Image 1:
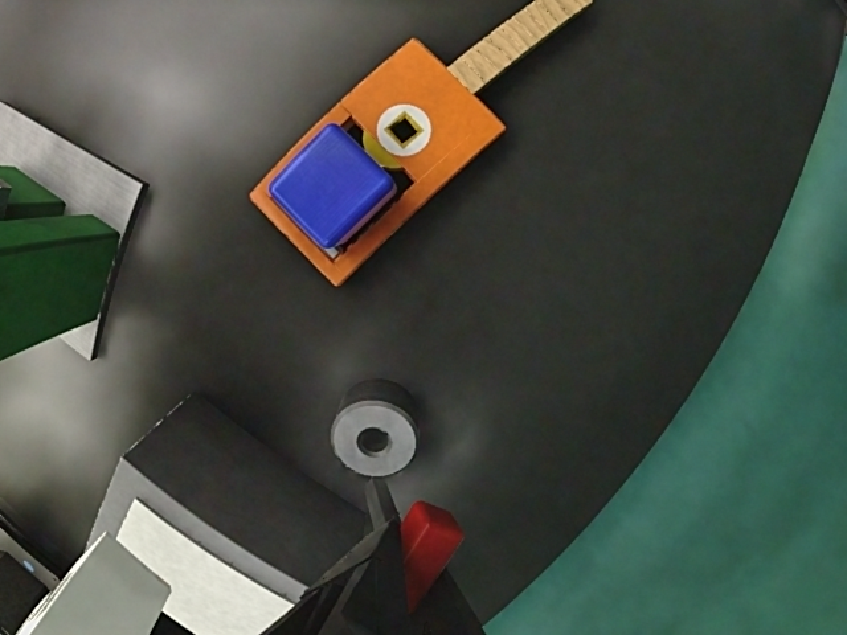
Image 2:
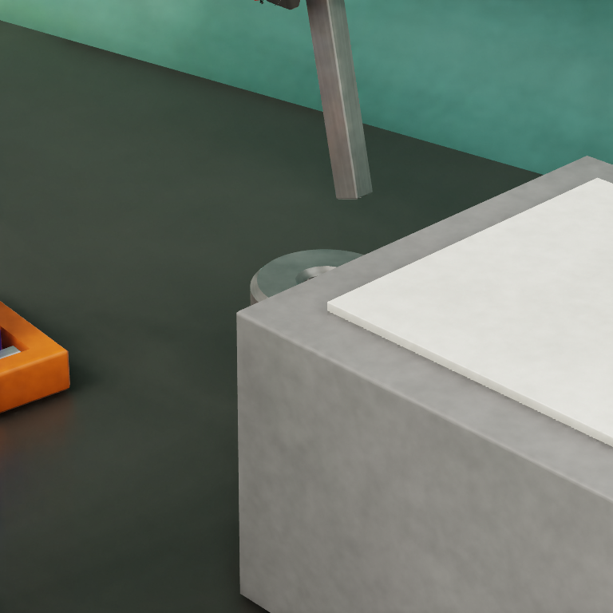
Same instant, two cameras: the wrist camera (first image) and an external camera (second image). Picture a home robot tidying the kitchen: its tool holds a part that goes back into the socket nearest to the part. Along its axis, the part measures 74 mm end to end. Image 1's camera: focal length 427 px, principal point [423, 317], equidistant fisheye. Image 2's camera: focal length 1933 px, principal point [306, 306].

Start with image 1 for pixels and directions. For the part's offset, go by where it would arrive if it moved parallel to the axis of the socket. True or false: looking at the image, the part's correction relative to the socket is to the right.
False
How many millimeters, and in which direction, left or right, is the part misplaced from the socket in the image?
3.4 mm, right
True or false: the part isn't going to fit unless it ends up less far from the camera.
True
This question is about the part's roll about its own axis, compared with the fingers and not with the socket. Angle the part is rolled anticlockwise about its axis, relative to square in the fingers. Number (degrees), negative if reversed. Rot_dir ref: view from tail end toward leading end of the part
18
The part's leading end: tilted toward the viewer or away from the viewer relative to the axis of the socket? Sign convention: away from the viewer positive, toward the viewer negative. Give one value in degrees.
13
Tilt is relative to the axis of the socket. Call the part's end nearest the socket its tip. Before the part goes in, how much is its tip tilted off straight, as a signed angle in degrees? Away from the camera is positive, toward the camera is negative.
+13°
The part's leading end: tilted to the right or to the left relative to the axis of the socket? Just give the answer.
left
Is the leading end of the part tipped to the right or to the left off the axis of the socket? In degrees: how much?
10° left
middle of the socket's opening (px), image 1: [374, 442]
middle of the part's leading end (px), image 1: [375, 486]
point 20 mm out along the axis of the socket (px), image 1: [370, 464]
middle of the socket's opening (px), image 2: [325, 279]
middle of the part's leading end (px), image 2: [354, 196]
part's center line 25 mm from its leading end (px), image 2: [341, 109]
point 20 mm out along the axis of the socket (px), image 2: [326, 217]
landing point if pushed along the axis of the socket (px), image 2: [353, 277]
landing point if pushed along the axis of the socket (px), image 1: [379, 456]
